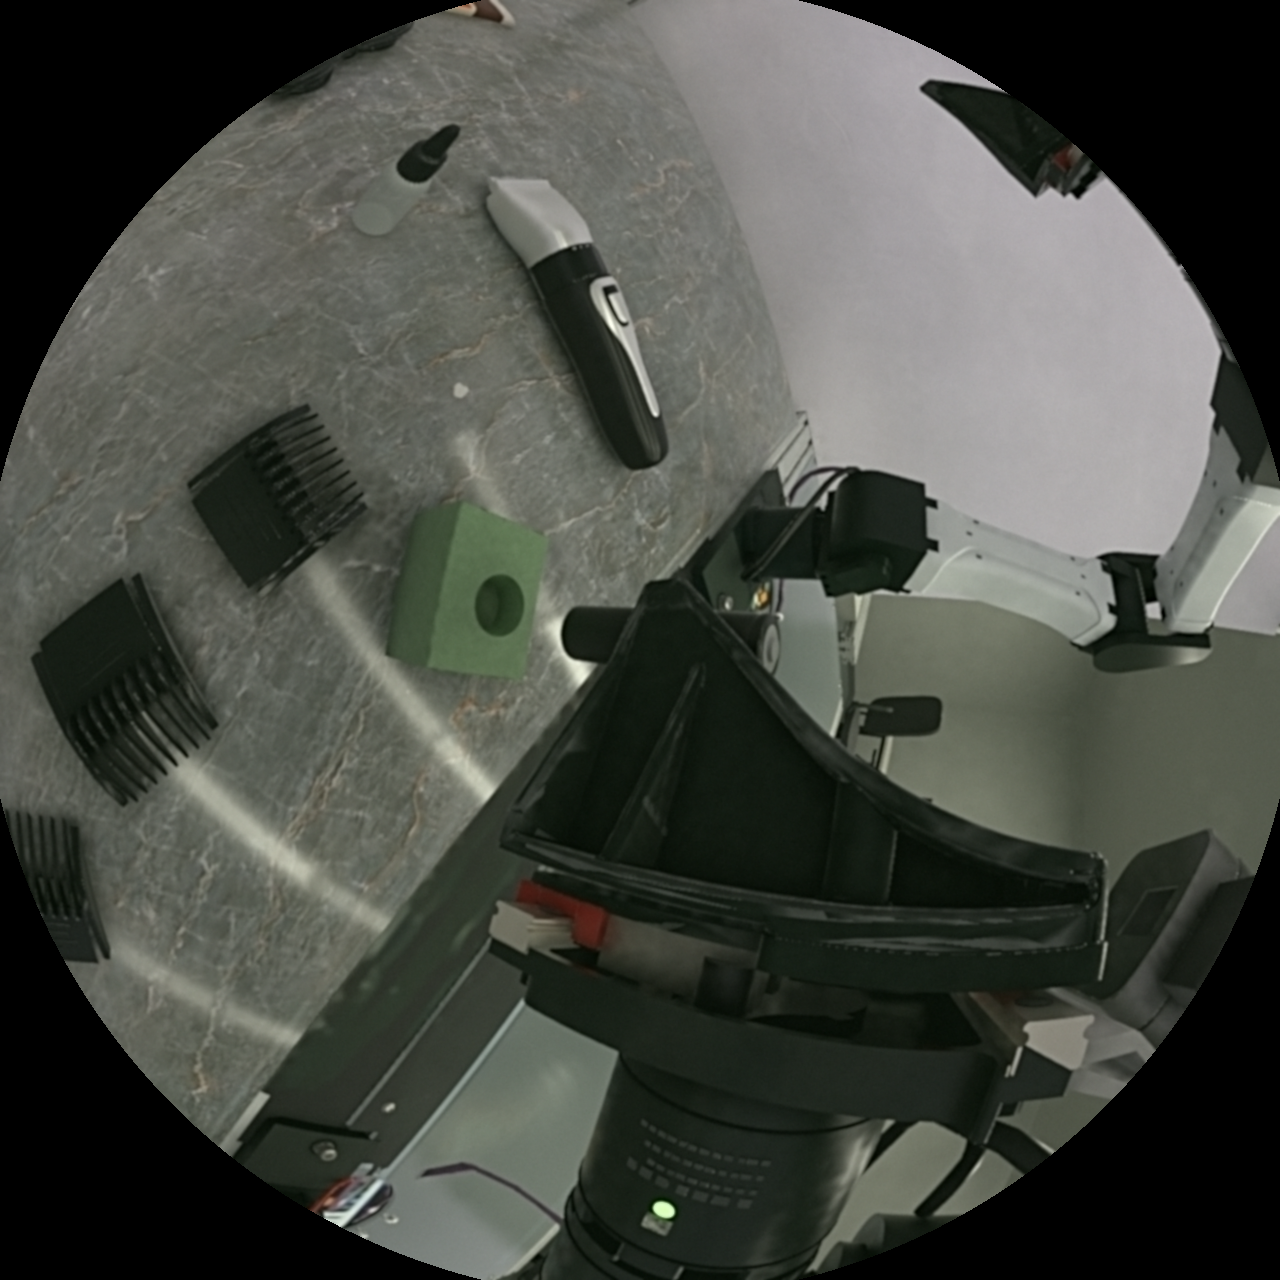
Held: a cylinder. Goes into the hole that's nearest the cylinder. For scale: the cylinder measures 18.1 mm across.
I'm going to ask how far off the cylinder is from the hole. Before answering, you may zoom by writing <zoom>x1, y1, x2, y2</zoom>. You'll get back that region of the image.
<zoom>460, 500, 720, 760</zoom>
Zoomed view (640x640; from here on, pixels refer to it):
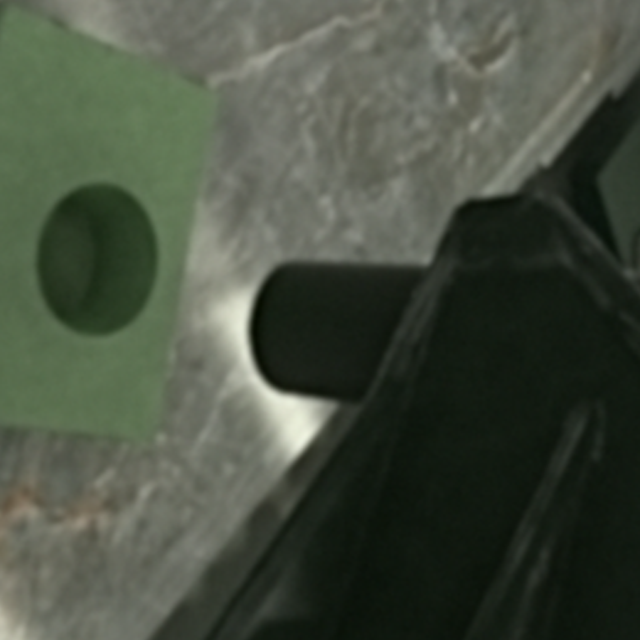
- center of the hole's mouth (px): (99, 259)
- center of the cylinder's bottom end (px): (290, 327)
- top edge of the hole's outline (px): (106, 182)
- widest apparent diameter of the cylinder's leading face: 137 px
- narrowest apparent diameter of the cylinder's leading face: 92 px
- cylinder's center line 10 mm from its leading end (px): (349, 332)
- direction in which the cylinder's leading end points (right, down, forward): [-0.82, -0.07, 0.56]
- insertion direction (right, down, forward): [-0.81, -0.08, 0.58]
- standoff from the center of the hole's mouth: 20.9 mm
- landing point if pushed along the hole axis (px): (187, 317)
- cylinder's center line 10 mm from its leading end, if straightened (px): (347, 333)
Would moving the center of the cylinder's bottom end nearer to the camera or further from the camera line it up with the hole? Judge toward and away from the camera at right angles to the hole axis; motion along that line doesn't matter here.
nearer
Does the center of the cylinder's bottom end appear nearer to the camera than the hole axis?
no
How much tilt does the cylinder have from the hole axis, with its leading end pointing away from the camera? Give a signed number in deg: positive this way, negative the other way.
-1
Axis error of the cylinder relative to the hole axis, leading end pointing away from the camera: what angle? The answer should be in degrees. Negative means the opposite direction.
-1
